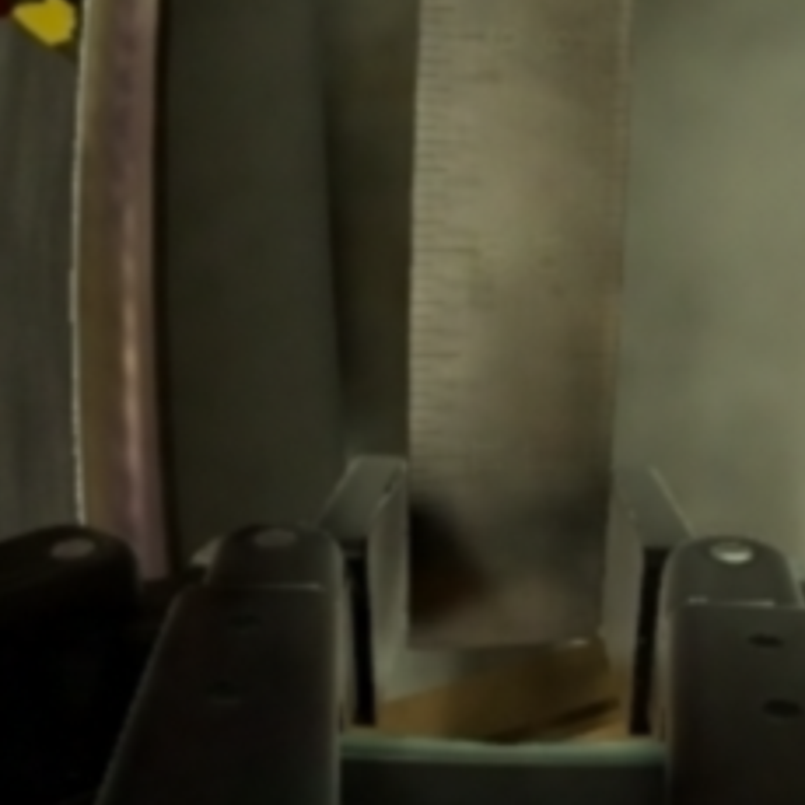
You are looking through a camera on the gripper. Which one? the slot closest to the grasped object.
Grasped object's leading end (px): (504, 644)
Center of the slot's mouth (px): (570, 717)
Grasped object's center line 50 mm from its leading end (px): (518, 264)
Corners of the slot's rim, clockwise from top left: (464, 743), (667, 678), (676, 689), (468, 756)
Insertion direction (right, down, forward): [0.22, 0.95, 0.22]
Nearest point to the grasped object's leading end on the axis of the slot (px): (555, 658)
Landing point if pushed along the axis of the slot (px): (520, 700)

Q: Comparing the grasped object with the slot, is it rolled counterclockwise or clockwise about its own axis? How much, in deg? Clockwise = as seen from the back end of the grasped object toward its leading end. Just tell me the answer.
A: 0°

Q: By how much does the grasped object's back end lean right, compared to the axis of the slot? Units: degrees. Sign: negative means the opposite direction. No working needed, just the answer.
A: 15

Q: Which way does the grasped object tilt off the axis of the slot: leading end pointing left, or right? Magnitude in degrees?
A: Left, 15°

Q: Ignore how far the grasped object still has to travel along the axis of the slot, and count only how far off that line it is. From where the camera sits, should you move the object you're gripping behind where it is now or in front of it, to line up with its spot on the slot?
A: In front

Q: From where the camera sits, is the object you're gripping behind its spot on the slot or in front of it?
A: Behind
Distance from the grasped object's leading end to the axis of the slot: 10 mm
